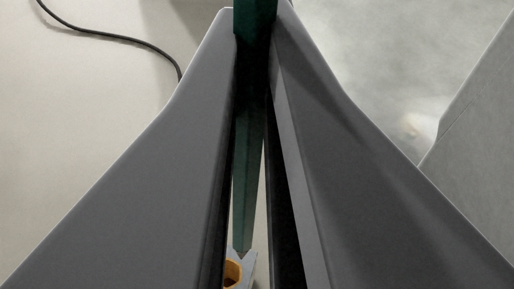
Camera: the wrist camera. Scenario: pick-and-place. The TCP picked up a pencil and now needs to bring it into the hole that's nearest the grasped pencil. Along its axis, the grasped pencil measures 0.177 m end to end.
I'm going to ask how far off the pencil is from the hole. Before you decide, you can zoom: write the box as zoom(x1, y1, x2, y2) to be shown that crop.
zoom(200, 189, 300, 289)
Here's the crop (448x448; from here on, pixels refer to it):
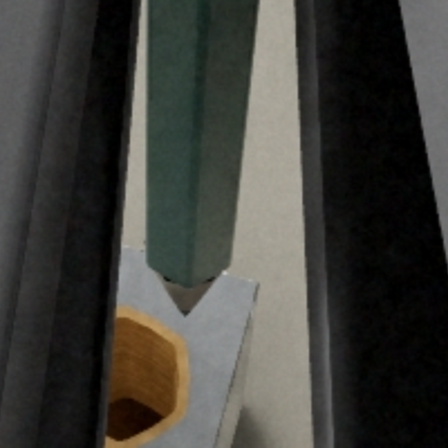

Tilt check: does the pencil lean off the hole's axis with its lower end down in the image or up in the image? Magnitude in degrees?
down, 1°

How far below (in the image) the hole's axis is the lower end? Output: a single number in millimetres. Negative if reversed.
4.7

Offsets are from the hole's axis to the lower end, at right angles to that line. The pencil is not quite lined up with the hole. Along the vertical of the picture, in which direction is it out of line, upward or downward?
Downward
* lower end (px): [185, 314]
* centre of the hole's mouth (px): [121, 378]
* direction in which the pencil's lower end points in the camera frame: [-0.04, 0.51, 0.86]
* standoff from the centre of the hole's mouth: 37.6 mm
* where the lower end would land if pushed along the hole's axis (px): [180, 426]
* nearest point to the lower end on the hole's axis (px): [115, 259]
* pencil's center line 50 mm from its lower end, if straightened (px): [195, 86]
